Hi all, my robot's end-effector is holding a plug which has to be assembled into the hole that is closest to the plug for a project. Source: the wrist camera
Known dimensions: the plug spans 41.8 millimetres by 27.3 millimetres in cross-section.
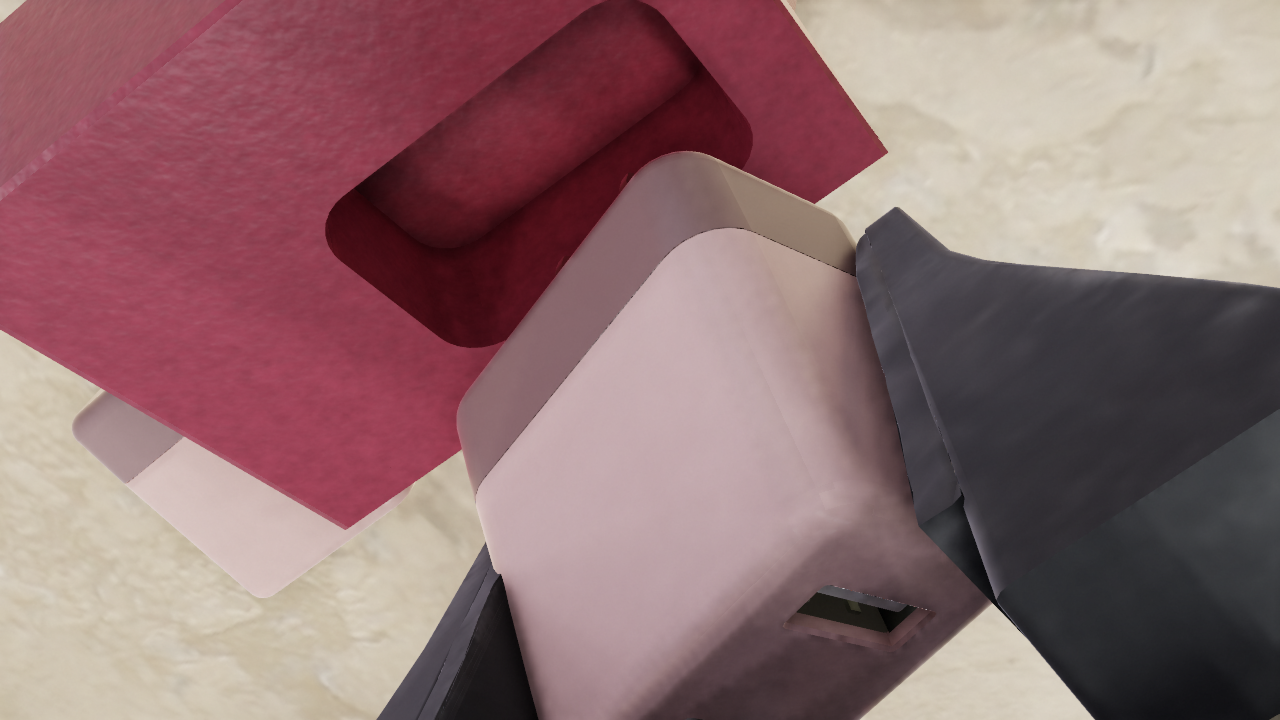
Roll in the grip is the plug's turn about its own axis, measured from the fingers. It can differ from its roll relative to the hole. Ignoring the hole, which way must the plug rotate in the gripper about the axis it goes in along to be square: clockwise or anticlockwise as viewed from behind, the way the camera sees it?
clockwise
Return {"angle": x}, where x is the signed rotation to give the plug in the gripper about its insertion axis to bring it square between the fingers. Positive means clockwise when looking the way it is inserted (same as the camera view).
{"angle": 15}
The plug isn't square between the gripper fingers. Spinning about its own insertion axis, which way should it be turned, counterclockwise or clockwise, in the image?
clockwise
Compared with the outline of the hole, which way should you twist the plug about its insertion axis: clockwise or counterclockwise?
Twist it clockwise.
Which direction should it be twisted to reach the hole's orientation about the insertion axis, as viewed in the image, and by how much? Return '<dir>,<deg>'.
clockwise,20
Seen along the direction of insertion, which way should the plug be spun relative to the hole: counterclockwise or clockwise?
It should be spun clockwise.
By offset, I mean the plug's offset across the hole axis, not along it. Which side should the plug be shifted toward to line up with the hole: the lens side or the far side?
the lens side
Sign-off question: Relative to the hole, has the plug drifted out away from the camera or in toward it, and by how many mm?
Out away from the camera, 1 mm
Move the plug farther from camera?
No
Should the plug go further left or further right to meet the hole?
left
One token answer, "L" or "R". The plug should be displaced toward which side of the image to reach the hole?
L
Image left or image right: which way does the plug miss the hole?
Image right
